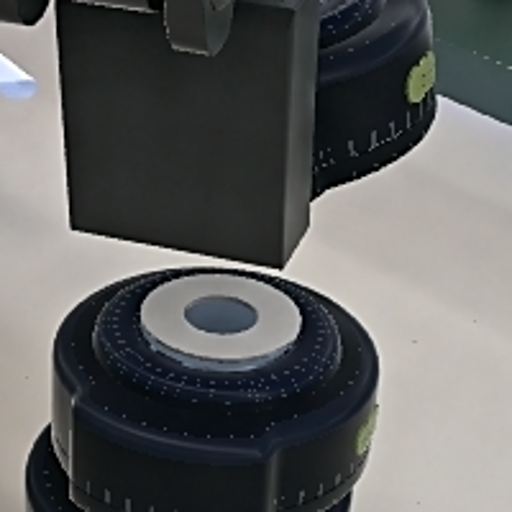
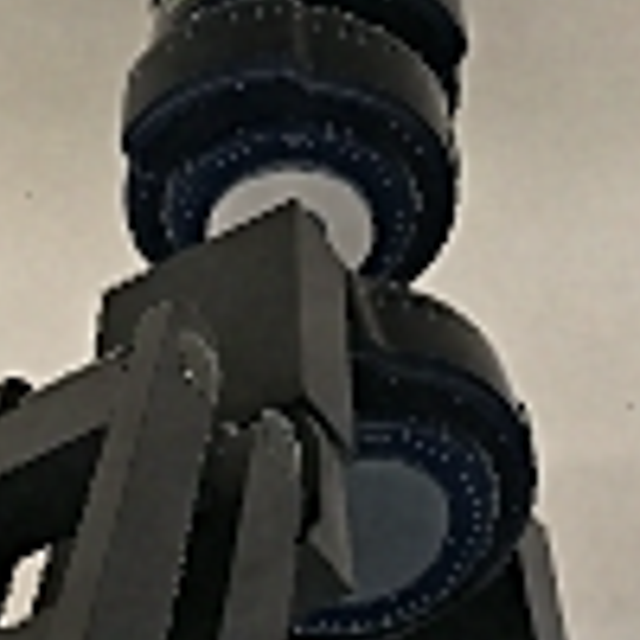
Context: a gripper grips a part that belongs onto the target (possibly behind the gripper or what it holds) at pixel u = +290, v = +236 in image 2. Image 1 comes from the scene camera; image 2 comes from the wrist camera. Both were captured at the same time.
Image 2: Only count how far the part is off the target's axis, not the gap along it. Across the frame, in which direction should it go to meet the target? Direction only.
left

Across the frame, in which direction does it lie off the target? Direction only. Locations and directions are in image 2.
right

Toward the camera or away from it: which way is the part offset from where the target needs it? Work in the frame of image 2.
Away

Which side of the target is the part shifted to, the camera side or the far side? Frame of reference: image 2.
The far side, 6 mm.

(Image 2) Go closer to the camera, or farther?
Closer.

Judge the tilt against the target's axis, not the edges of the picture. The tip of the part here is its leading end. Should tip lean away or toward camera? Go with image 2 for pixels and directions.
toward

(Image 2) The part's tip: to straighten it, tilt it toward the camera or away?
Toward, by 8°.

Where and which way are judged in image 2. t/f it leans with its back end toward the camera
true

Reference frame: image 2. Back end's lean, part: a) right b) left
a
